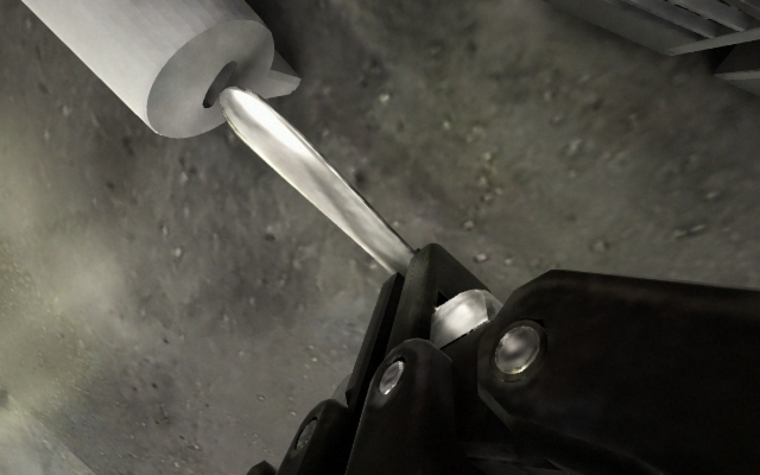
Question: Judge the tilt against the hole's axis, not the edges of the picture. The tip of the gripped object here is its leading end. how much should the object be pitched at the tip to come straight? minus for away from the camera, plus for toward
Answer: +2°
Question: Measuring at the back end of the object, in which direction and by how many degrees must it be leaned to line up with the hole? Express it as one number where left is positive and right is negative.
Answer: +4°
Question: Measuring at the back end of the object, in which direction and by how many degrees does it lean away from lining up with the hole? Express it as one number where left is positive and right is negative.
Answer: -4°
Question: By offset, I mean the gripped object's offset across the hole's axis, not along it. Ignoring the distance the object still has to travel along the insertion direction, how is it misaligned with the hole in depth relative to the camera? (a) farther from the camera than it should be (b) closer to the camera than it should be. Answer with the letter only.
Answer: a
